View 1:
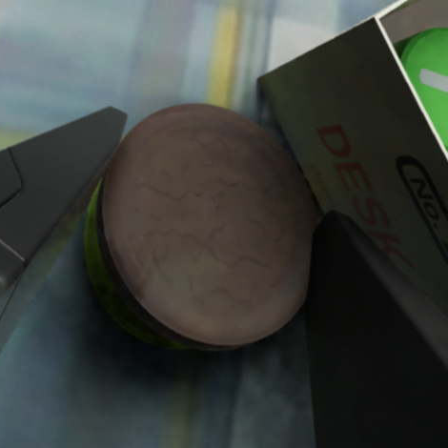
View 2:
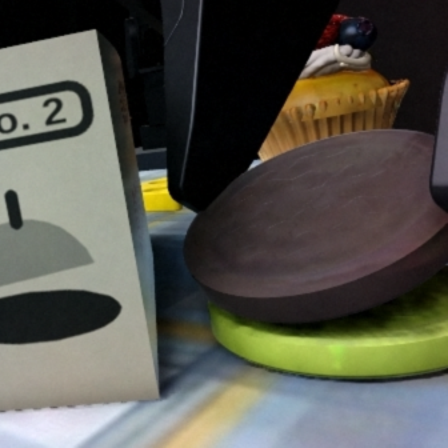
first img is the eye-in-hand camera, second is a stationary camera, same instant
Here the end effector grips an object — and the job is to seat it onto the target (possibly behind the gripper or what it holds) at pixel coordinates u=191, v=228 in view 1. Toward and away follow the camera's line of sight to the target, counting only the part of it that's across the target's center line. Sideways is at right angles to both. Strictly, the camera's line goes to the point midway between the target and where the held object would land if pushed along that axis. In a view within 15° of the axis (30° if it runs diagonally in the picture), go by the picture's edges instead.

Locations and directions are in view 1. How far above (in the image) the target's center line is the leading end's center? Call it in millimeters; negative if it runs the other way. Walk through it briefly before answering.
Leading end at (206, 217), target at (191, 228)
Gap along the axis ≈ 11.1 mm
Pushed straight on, it lands at (193, 213)
Its miss has a component of 14.5 px toward the top of the picture
Scale that way ≈ 4.97 px/mm
Offset = 14.5 / 4.97 = 2.9 mm
Answer: 2.9
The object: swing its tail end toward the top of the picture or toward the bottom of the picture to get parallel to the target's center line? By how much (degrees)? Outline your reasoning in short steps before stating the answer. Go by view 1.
Leading end at (206, 217)
10 mm back along its center line: (226, 198)
If it were straight, that would be at (219, 221)
The difference has a component of 22.9 px toward the top of the picture
At about 5.86 px/mm, that's 22.9 / 5.86 = 3.9 mm
Its tail end leans asin(3.9 / 10) = 23° that way, so its leading end points toward the bottom of the picture
Answer: 23° down
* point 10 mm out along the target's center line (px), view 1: (202, 232)
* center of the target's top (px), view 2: (337, 290)
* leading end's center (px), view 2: (321, 232)
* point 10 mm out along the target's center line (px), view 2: (329, 234)
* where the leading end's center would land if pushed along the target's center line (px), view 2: (330, 295)
